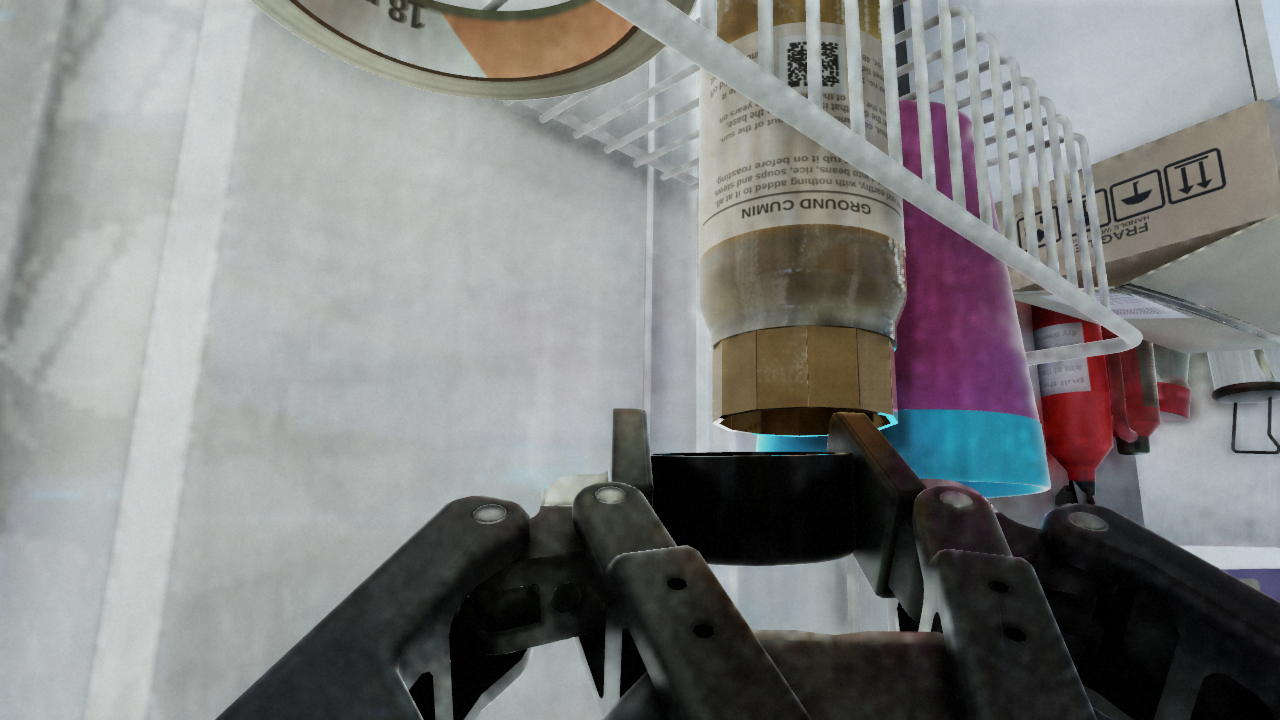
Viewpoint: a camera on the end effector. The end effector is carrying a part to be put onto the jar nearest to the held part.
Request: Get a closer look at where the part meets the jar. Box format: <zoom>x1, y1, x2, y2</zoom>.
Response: <zoom>450, 140, 1030, 720</zoom>
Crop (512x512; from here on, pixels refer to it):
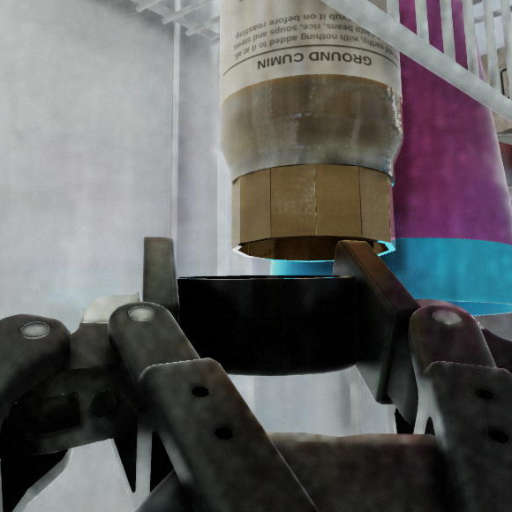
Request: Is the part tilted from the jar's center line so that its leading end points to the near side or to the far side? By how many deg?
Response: Near side, 7.8 degrees
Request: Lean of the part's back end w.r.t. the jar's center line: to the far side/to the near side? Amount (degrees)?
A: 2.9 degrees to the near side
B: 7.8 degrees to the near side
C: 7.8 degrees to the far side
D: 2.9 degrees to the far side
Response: C
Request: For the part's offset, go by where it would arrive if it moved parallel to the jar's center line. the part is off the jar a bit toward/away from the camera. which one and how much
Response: toward, 3 mm
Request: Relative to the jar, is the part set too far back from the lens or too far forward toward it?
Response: Too far forward toward the lens, 3 mm.
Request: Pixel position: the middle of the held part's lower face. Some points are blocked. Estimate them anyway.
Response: (259, 276)
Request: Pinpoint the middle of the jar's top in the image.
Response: (312, 250)
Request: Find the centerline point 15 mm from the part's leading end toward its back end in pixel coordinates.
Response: (261, 342)
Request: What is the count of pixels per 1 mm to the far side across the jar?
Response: 0.7
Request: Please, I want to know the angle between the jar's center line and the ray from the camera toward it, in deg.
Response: 81.2 degrees
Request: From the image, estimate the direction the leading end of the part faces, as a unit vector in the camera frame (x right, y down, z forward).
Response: [-0.01, -0.99, 0.10]
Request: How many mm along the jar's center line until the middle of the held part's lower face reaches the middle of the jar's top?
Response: 7 mm
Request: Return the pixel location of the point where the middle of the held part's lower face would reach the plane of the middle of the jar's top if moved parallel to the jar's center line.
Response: (259, 249)
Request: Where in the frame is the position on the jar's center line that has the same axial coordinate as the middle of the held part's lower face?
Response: (313, 278)
